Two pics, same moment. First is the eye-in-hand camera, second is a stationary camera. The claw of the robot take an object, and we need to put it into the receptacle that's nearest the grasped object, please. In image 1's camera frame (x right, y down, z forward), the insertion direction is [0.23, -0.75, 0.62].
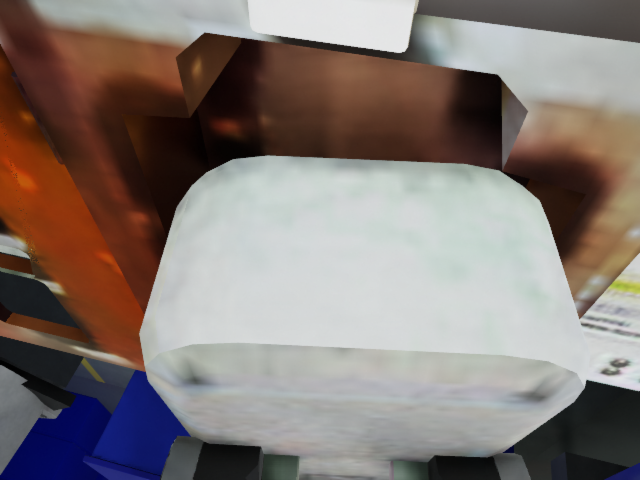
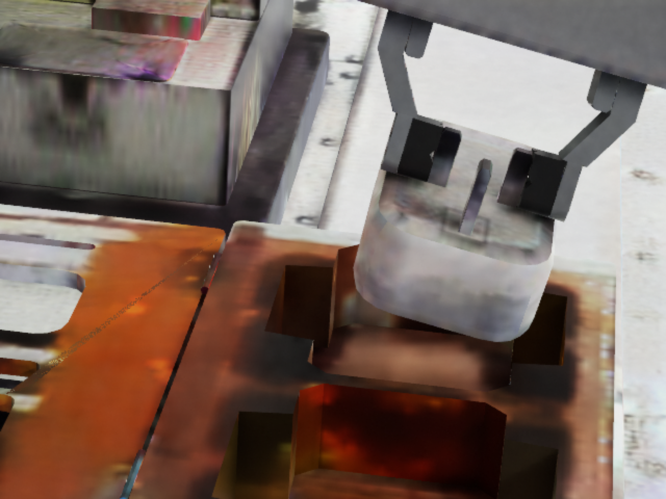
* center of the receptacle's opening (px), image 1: [335, 225]
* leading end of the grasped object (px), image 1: [348, 291]
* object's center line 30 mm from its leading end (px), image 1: [346, 447]
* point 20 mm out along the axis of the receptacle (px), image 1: [314, 297]
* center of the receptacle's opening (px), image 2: [420, 313]
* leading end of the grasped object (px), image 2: [446, 266]
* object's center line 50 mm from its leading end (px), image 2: [491, 129]
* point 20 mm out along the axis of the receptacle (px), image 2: [425, 257]
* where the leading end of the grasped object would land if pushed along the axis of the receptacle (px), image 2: [441, 314]
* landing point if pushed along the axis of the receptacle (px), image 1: [363, 228]
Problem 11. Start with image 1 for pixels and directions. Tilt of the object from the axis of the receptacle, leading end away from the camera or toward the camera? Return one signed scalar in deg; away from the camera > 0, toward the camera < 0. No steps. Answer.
-1
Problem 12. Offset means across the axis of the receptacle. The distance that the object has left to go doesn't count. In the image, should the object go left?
Yes
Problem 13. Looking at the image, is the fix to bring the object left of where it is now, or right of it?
The fix is to bring it left.
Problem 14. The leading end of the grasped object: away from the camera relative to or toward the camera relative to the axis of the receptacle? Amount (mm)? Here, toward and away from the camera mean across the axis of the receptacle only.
toward, 1.5 mm
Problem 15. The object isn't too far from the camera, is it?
No, it isn't.
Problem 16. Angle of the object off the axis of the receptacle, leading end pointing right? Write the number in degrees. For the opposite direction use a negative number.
-11
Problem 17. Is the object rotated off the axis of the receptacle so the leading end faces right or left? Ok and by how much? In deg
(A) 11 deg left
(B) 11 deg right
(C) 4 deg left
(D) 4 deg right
A
